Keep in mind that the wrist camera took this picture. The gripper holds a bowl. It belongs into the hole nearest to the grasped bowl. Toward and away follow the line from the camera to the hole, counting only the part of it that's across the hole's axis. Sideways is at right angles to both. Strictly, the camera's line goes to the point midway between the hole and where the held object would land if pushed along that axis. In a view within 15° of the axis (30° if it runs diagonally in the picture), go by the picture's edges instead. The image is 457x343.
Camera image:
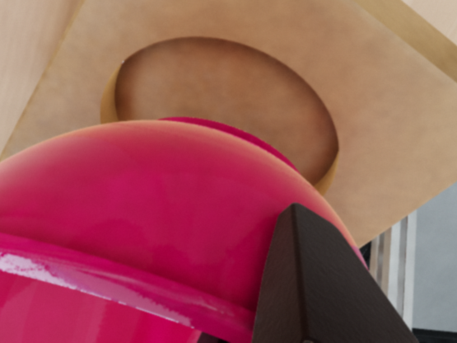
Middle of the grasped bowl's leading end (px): (218, 174)
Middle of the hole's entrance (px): (217, 145)
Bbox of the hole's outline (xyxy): [100, 36, 338, 228]
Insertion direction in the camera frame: [0.15, -0.57, 0.81]
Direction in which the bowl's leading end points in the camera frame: [0.24, -0.75, 0.62]
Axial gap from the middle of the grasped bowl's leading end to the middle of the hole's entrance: 10.8 mm
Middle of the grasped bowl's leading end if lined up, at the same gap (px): (207, 170)
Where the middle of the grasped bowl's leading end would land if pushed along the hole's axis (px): (228, 149)
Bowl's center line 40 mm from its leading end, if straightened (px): (170, 300)

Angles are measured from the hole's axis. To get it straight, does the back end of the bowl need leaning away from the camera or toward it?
Toward the camera

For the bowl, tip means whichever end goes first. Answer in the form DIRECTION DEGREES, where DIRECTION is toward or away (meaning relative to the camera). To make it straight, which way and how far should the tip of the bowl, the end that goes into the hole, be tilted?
away 16

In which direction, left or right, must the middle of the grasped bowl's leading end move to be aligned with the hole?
Left

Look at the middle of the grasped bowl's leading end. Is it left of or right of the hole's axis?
Right
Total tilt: 16°
